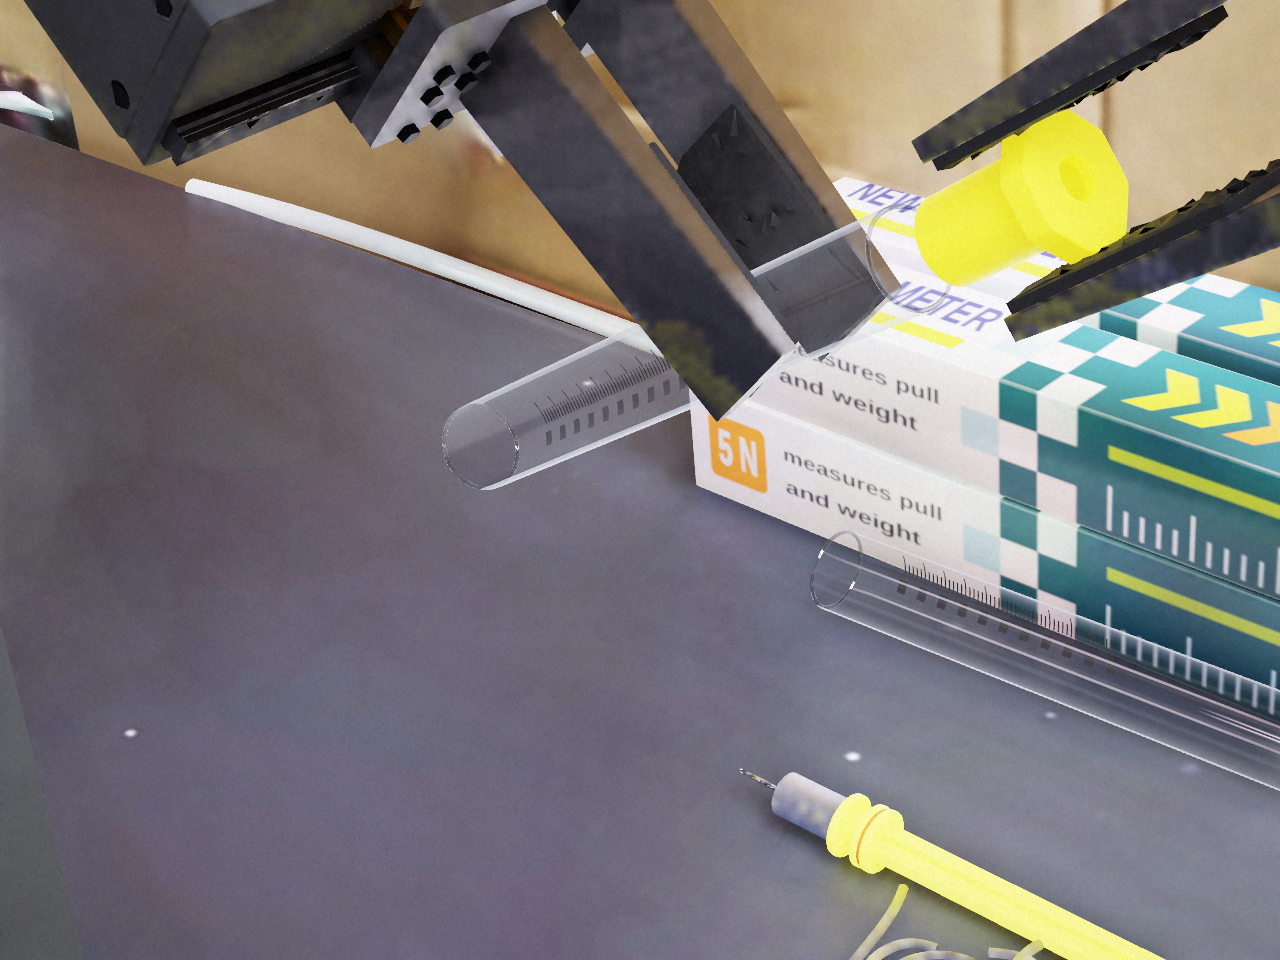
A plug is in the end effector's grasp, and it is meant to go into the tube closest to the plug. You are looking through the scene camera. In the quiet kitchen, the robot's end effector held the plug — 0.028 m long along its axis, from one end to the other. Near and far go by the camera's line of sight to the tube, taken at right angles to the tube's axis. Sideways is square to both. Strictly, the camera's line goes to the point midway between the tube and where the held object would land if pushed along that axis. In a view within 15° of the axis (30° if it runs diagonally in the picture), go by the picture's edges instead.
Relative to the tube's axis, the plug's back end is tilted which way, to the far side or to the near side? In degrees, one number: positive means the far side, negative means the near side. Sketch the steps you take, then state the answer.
If it were straight, the plug would be seen about 45° from end-on
It's seen about 51° from end-on
Its back end leans 51 - 45 = 6° to the far side, so its leading end points to the near side
Final answer: 6
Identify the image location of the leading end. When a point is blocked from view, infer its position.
[948, 241]
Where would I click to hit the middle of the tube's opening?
[911, 257]
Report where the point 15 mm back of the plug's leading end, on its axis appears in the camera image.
[1014, 208]
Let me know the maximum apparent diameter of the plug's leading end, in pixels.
98 px
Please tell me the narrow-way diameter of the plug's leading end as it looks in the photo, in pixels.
63 px
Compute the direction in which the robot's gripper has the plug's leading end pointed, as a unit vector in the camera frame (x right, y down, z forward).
[-0.61, 0.28, 0.74]
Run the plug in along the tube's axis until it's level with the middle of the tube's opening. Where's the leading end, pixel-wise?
[911, 257]
